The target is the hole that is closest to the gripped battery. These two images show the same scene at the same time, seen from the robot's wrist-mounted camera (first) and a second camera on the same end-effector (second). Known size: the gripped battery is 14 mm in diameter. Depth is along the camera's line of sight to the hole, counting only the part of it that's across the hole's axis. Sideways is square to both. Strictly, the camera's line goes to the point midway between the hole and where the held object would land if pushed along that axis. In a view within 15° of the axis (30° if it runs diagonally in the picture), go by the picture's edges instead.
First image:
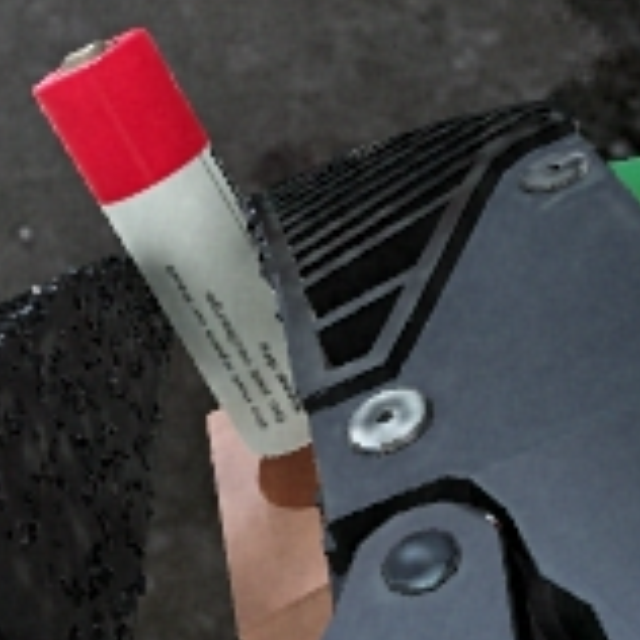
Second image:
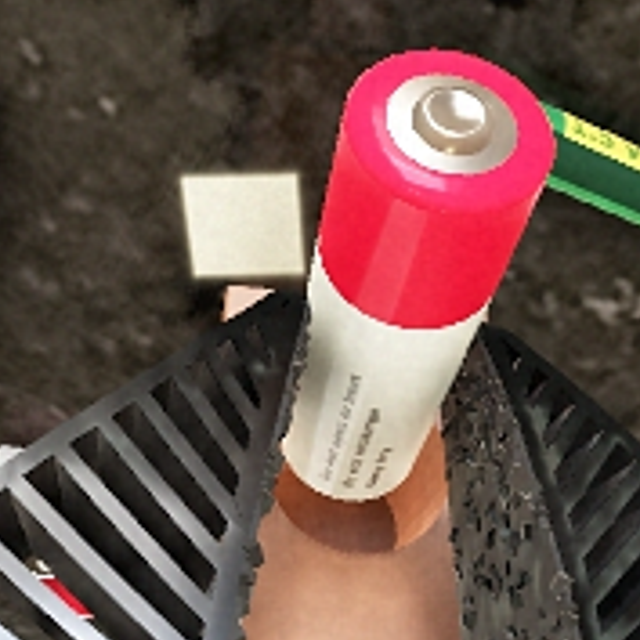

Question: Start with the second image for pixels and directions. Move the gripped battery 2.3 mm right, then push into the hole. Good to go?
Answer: No. Swing the gripped battery's back end 4 degrees right and 5 degrees toward the camera, pivoting on its leading end. Then make that move, and slide it straight in.

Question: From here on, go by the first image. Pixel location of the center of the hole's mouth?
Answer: (331, 446)

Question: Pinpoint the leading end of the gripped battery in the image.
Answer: (300, 418)

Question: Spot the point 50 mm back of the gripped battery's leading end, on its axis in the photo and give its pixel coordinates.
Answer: (83, 51)

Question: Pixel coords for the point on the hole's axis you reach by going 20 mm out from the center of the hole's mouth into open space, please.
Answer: (254, 311)

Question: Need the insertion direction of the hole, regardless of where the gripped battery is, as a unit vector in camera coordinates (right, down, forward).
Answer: [0.45, 0.85, 0.28]

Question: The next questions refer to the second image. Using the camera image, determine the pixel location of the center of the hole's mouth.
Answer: (360, 465)

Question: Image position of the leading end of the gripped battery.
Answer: (349, 438)

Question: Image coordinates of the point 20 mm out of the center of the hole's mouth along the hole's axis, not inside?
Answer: (396, 401)

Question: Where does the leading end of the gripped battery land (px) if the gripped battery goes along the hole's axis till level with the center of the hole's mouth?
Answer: (343, 451)

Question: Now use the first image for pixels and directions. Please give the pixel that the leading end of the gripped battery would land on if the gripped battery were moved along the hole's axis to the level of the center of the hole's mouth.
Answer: (316, 446)

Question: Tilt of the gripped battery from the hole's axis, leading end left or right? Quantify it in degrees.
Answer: 0 degrees
